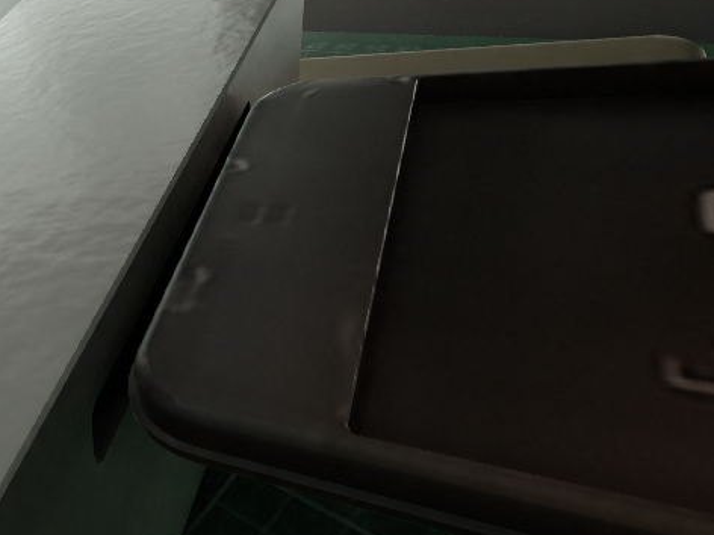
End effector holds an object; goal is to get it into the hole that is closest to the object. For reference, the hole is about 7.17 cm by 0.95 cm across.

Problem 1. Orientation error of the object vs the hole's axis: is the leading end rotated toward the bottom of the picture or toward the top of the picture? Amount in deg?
0.7° down

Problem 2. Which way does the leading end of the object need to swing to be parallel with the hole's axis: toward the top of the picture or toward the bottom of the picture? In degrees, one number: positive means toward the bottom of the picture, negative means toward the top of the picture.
-0.7

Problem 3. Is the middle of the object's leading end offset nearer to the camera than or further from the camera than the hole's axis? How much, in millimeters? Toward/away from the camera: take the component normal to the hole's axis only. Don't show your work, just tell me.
4.2 mm nearer

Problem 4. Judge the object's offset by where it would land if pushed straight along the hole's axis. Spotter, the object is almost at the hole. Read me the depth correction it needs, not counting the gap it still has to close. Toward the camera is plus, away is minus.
-4.2 mm

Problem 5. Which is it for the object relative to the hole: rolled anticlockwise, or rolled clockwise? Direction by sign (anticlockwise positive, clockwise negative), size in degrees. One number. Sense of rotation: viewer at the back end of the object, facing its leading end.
0.6

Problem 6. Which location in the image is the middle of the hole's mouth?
(188, 247)

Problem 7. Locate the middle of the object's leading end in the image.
(194, 226)

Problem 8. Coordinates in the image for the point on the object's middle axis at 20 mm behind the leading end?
(371, 237)

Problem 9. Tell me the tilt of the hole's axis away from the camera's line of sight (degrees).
75.4

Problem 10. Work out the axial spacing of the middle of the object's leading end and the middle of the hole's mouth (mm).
1.4

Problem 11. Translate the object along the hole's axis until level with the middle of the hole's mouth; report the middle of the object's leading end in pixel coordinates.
(184, 225)

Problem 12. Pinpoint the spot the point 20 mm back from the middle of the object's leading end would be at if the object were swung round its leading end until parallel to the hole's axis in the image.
(371, 239)
